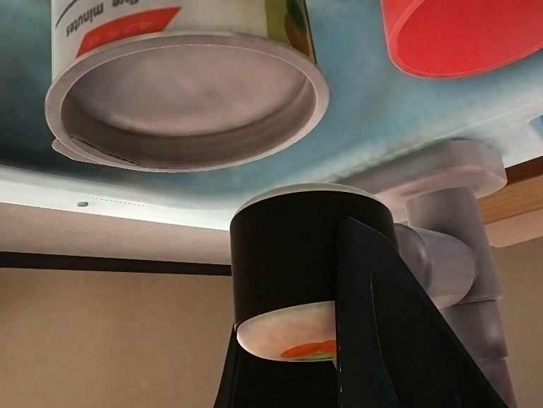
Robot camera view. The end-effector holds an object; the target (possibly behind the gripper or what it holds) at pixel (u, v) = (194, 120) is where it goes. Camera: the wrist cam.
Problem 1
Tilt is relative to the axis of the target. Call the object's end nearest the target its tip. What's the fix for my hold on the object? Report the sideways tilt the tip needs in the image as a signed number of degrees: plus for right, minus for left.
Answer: -3°
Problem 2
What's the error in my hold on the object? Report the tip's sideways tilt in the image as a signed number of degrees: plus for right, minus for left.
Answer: 3°
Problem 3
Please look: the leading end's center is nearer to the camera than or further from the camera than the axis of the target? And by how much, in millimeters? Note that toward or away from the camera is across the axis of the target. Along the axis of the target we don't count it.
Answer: 1.0 mm further
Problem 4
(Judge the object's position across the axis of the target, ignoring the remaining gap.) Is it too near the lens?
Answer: No
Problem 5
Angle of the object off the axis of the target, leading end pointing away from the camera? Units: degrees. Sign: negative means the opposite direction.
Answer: 11
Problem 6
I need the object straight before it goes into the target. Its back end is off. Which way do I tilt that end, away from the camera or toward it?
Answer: Away from the camera.
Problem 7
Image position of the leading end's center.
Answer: [310, 208]
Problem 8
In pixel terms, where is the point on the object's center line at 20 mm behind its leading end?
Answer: [322, 291]
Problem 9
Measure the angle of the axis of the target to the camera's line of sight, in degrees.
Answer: 63
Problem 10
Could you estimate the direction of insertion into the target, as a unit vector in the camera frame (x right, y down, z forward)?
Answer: [-0.14, -0.95, 0.29]
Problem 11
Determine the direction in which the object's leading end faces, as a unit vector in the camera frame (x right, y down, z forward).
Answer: [-0.09, -0.88, 0.46]
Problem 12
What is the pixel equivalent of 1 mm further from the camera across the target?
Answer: 2.0
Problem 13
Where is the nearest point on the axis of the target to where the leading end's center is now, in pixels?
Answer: [204, 221]
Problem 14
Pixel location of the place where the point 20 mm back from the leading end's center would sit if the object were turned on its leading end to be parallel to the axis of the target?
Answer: [324, 294]
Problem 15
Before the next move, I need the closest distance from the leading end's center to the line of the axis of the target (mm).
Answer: 24.7
